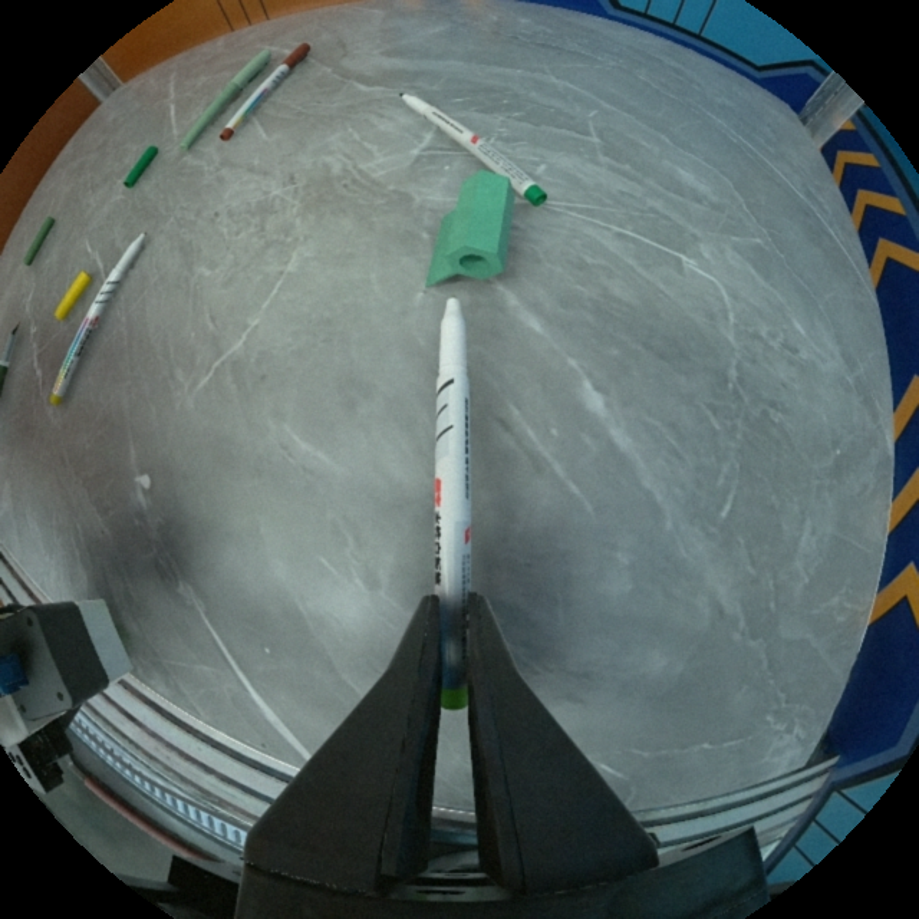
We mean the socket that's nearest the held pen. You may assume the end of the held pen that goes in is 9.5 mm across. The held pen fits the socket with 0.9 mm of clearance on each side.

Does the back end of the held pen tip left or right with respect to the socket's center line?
right
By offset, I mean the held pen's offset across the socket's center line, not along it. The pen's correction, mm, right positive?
5.1 mm
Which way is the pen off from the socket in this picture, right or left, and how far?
Left, 5.1 mm
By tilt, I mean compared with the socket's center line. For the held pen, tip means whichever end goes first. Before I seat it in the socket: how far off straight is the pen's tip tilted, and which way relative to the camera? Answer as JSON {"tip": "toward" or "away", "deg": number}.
{"tip": "away", "deg": 8}
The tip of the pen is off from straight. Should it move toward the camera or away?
toward
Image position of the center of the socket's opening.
[474, 263]
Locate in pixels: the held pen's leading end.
[453, 295]
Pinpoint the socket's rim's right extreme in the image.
[489, 266]
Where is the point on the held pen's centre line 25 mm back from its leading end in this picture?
[453, 358]
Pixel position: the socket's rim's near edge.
[476, 255]
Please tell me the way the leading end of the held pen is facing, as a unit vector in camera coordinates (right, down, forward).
[0.00, -0.98, 0.20]
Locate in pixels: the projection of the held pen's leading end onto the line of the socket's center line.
[467, 299]
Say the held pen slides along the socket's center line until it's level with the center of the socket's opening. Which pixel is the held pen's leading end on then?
[460, 260]
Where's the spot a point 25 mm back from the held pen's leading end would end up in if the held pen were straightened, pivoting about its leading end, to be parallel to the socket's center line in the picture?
[440, 361]
